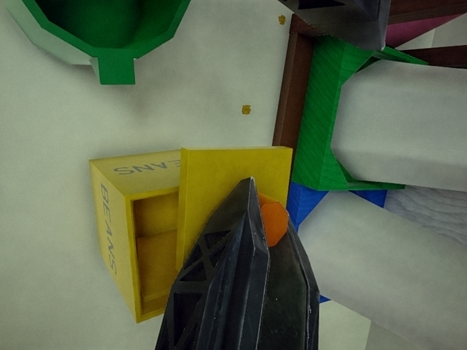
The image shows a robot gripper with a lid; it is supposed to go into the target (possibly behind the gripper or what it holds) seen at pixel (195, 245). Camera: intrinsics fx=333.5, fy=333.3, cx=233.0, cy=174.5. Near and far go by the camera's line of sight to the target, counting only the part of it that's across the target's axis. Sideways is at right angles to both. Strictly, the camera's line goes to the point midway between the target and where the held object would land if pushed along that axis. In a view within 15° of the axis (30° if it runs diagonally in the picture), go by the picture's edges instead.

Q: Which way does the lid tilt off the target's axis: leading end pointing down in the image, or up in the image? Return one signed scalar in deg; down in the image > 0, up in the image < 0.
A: 0

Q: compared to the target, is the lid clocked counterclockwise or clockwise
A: clockwise

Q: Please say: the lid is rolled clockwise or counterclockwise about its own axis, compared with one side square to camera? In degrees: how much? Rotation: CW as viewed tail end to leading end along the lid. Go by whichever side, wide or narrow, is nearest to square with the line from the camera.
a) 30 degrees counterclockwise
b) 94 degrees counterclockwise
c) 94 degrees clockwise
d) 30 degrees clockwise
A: a
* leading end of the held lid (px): [229, 202]
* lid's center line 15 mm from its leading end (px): [251, 215]
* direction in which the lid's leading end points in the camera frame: [-0.53, -0.23, 0.82]
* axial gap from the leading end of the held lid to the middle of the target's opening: 4.7 mm
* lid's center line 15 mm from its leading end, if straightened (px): [251, 215]
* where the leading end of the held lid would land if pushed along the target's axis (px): [223, 199]
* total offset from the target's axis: 21.6 mm
